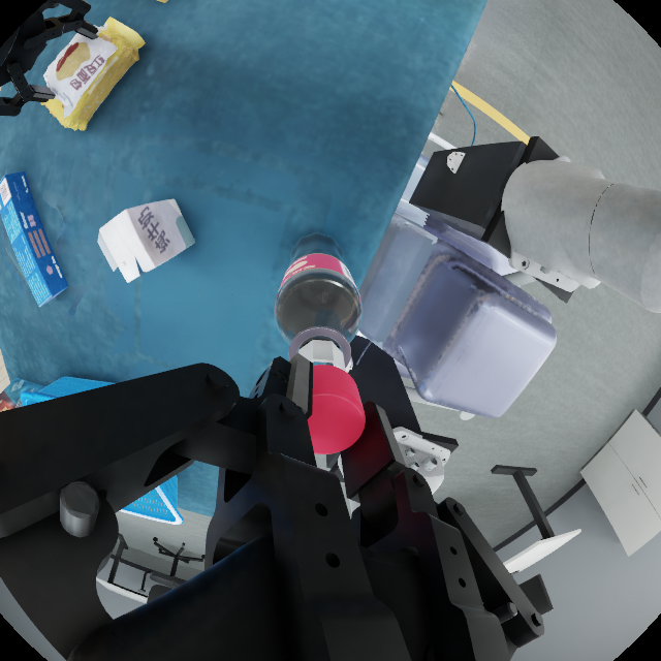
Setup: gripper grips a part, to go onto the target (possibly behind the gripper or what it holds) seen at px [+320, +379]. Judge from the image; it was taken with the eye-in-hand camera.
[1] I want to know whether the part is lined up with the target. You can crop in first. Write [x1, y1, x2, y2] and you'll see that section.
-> [220, 300, 400, 480]
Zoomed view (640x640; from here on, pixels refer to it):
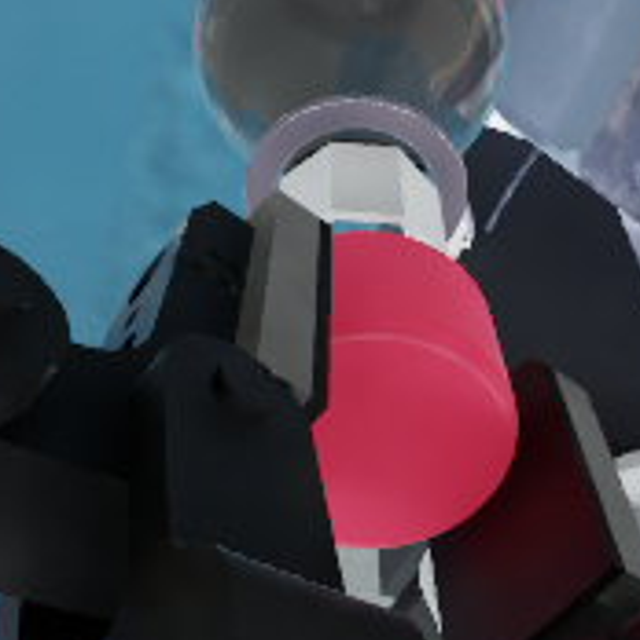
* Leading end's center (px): (365, 346)
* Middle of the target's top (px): (359, 283)
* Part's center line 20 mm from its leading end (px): (372, 447)
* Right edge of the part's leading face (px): (492, 339)
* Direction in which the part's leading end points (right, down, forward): [-0.06, -0.32, 0.95]
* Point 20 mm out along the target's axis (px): (363, 383)
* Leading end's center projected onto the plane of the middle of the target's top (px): (360, 247)
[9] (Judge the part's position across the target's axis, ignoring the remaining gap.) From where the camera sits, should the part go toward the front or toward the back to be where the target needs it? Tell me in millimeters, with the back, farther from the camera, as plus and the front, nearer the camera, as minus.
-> +6.0 mm
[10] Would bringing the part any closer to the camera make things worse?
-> Yes
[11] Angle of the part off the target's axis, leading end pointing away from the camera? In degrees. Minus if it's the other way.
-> +9.9
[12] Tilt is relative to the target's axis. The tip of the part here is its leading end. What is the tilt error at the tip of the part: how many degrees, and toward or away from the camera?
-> 9.9° away from the camera
